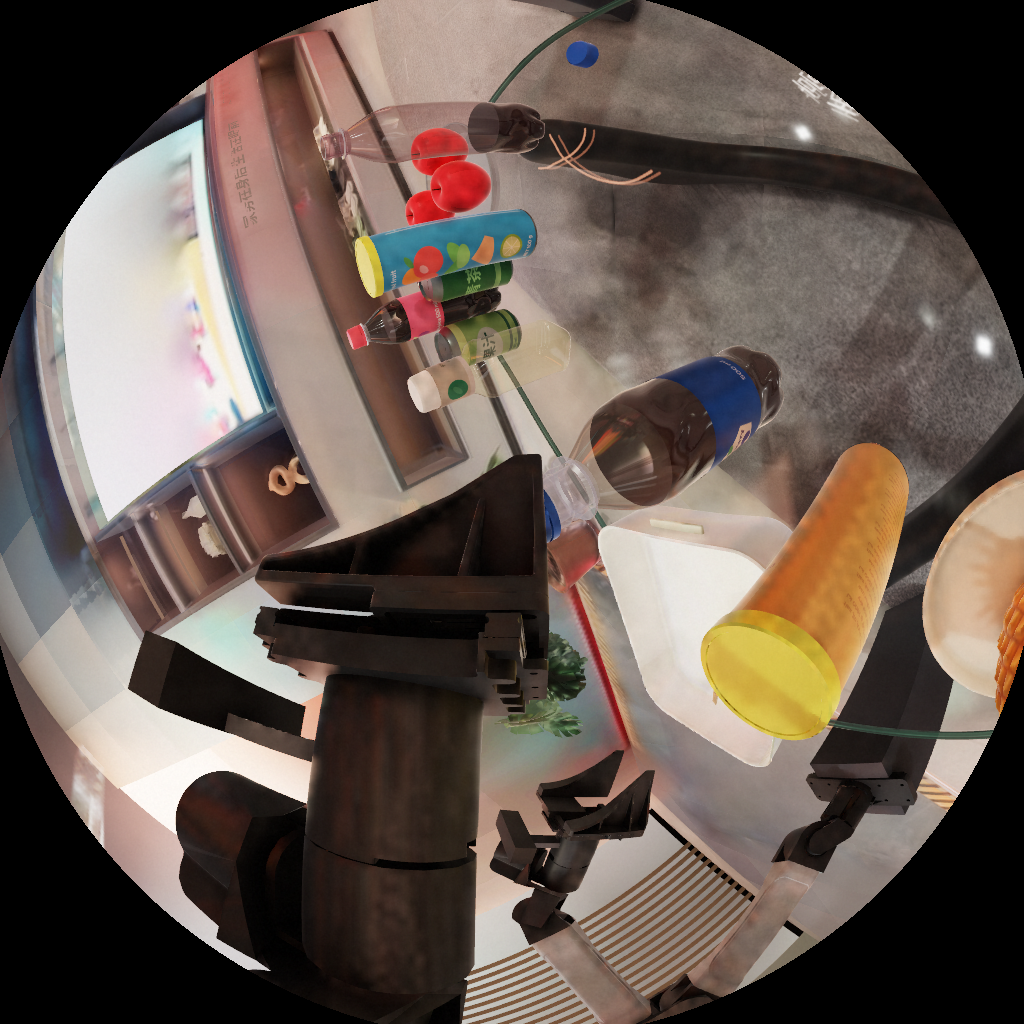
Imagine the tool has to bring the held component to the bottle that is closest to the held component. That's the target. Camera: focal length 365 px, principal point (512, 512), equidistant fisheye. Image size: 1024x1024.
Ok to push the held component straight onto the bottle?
Yes. It's lined up and straight, so guide it straight on.
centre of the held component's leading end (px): (539, 508)
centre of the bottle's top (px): (543, 506)
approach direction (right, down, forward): [0.83, -0.47, 0.32]
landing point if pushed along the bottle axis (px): (543, 505)
